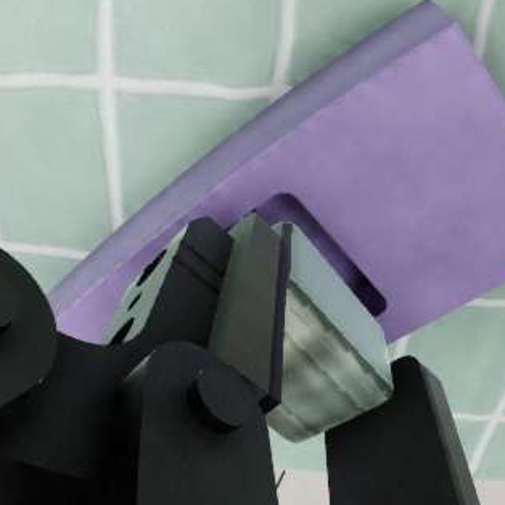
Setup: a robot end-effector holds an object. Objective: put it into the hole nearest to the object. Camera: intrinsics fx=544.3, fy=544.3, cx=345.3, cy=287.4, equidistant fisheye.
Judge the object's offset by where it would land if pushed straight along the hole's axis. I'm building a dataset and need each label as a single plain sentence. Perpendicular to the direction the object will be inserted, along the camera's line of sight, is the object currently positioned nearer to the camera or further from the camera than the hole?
It is positioned further from the camera.
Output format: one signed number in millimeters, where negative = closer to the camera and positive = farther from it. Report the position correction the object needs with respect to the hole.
-2.0
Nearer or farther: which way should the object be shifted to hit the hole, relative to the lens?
Nearer
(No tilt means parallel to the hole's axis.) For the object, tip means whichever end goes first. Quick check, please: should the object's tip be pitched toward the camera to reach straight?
Yes
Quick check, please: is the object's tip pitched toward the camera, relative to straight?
No
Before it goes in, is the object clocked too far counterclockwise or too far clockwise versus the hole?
clockwise
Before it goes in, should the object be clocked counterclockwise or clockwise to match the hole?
counterclockwise
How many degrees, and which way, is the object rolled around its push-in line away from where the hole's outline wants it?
2.2° clockwise.
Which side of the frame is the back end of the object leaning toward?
Right
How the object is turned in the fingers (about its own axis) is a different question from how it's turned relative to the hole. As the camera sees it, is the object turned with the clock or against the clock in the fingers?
with
